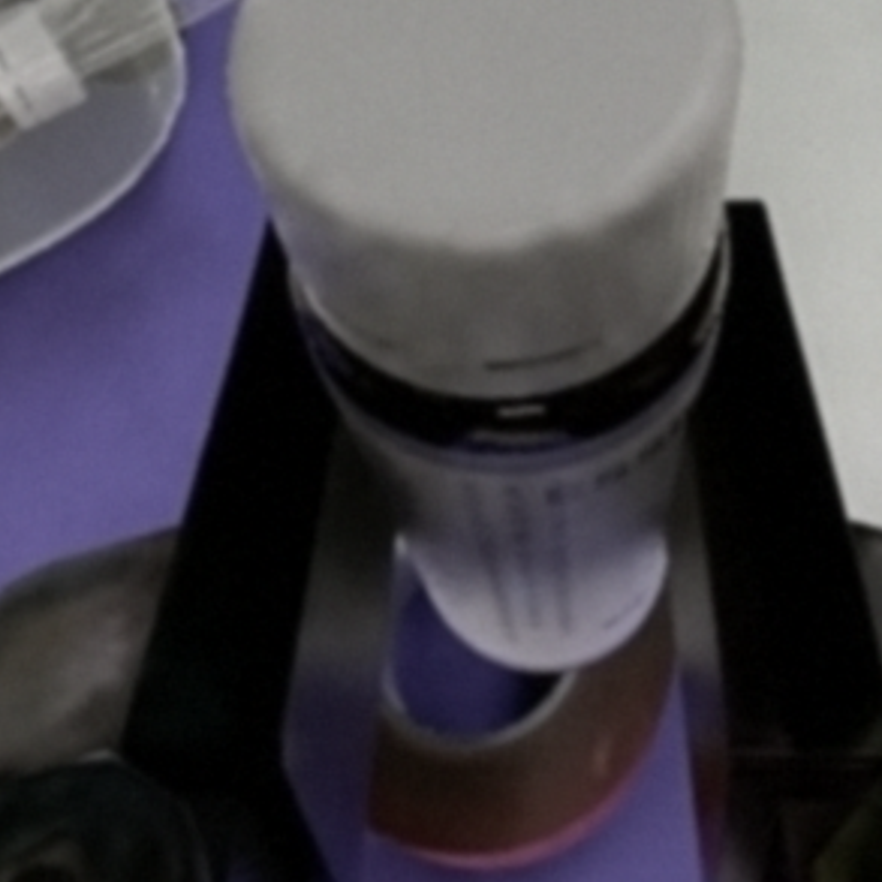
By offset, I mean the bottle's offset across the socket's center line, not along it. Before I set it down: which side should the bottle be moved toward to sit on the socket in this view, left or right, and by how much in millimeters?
Left, 10.1 millimeters
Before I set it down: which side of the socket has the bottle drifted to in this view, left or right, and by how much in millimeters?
Right, 10.1 millimeters
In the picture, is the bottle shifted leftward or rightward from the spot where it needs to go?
It's shifted rightward.
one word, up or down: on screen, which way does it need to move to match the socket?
up
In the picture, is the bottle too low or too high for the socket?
It's too low in the picture.
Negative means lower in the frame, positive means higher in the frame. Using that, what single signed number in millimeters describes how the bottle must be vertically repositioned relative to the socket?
+1.2 mm
